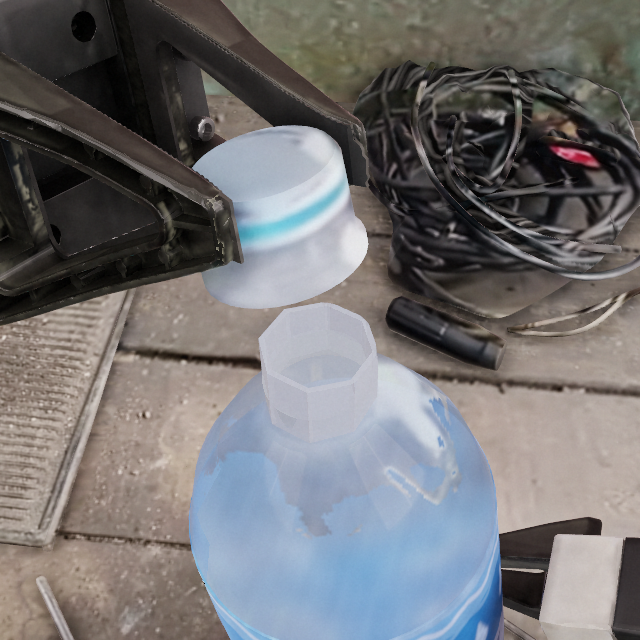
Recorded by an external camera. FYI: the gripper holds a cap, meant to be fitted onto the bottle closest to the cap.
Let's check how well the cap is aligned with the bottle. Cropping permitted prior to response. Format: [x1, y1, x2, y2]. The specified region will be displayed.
[190, 80, 580, 470]
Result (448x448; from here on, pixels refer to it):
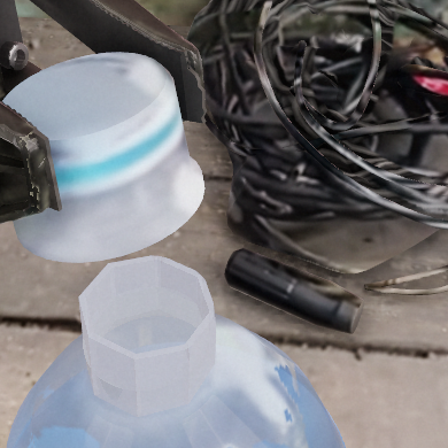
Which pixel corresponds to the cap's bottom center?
(109, 203)
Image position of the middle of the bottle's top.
(145, 304)
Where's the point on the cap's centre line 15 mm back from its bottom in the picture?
(88, 131)
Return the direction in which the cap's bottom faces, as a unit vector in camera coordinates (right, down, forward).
[0.21, 0.77, 0.60]
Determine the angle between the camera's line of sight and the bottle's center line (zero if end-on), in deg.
40 degrees
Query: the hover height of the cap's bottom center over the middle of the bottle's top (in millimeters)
35.2 mm
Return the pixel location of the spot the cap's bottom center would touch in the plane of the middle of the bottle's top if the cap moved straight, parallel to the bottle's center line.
(117, 327)
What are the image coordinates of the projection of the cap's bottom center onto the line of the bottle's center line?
(142, 179)
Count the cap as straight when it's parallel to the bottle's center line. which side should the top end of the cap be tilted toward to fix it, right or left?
right
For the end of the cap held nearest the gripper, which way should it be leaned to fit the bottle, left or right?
right
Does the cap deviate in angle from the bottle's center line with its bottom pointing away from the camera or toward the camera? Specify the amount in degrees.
Toward, 12 degrees
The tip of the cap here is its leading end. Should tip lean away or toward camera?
away
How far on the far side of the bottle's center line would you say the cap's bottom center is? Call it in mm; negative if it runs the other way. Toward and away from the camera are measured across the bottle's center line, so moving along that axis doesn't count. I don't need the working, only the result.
-5.6
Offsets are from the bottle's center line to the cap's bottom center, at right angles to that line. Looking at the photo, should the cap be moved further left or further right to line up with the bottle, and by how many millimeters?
Further right, 6.0 mm
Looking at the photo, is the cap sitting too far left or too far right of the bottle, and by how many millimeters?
Too far left, 6.0 mm
